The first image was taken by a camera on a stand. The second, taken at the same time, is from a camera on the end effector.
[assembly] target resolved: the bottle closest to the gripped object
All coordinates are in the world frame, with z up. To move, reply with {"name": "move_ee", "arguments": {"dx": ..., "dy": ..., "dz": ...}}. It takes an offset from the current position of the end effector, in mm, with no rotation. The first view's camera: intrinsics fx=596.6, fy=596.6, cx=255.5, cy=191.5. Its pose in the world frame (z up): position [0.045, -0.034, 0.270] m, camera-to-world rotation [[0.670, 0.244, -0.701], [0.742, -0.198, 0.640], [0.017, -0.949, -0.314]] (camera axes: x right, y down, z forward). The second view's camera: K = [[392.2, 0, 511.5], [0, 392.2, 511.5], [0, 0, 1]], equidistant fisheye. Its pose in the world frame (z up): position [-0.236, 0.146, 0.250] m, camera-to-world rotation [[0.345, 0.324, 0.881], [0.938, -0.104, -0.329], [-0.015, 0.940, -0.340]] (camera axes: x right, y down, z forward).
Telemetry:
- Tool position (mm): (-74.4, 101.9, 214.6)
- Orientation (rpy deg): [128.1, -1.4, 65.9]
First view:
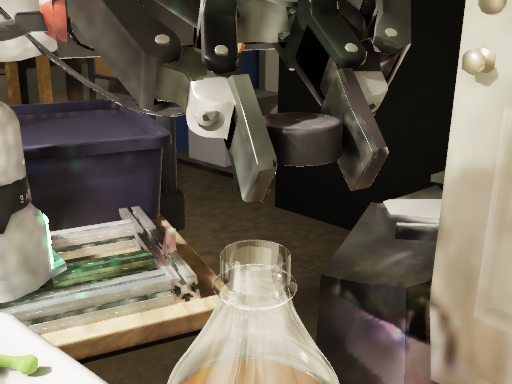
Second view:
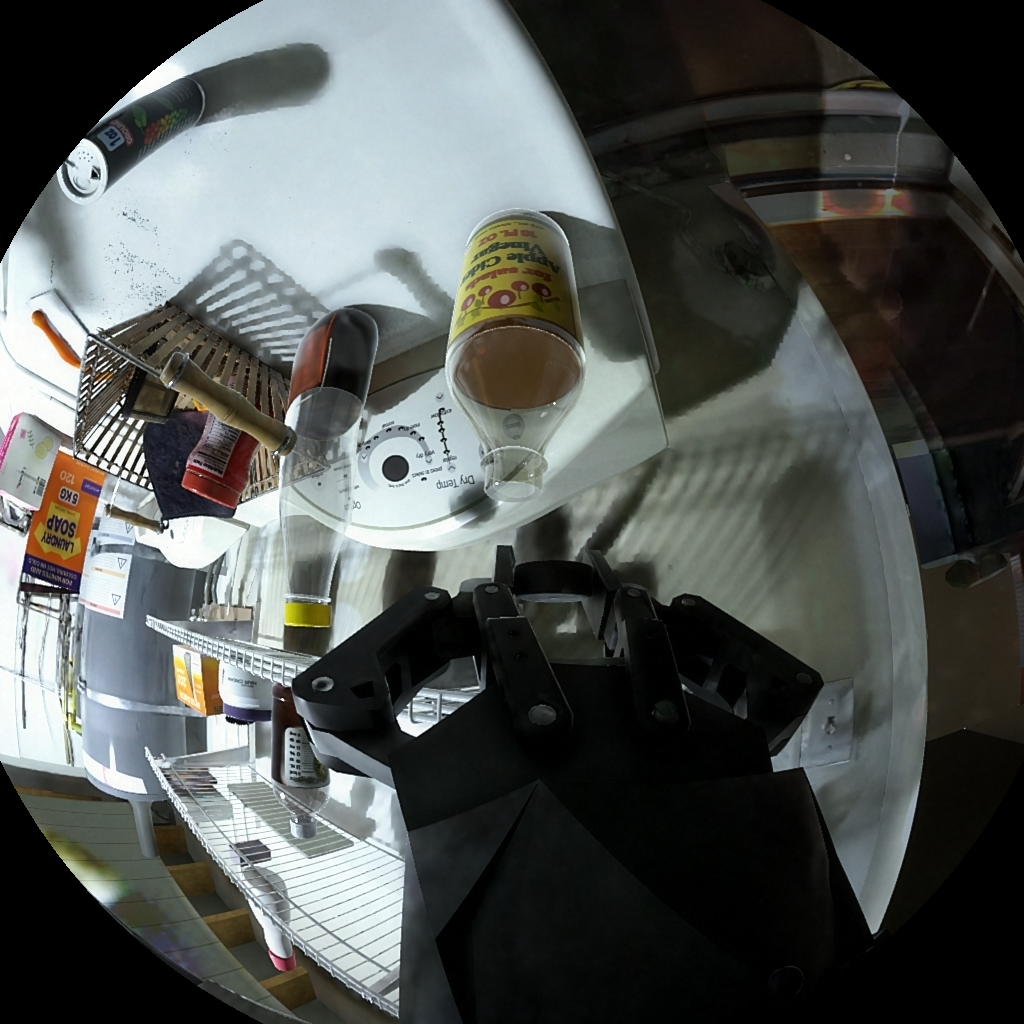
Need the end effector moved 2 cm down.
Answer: {"name": "move_ee", "arguments": {"dx": 0.0, "dy": 0.0, "dz": -20.0}}
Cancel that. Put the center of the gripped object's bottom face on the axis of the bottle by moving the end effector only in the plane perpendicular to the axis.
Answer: {"name": "move_ee", "arguments": {"dx": -2.3, "dy": -16.1, "dz": 0.0}}
